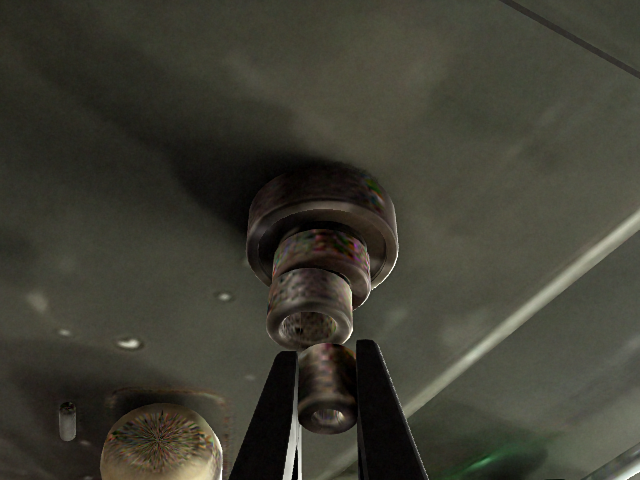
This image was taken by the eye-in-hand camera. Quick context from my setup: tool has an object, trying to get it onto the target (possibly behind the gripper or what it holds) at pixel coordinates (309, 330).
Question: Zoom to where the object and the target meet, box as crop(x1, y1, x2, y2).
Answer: crop(200, 280, 400, 480)
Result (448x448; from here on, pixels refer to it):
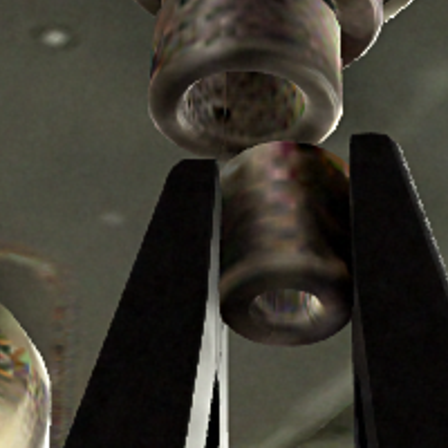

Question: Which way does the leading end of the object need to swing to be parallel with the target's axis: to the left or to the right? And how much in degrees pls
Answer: 0°

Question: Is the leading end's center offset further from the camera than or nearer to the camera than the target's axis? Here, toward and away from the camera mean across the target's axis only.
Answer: Further

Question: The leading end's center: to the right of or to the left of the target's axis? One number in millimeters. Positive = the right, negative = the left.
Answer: 3

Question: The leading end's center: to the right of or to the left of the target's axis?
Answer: Right
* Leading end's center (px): (286, 178)
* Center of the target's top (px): (245, 114)
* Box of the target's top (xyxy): [147, 53, 342, 170]
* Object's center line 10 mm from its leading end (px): (287, 285)
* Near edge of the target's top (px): (244, 52)
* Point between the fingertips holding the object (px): (285, 184)
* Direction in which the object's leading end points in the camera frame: [0.00, -0.69, 0.72]
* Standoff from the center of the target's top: 5 mm
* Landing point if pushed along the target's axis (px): (286, 130)
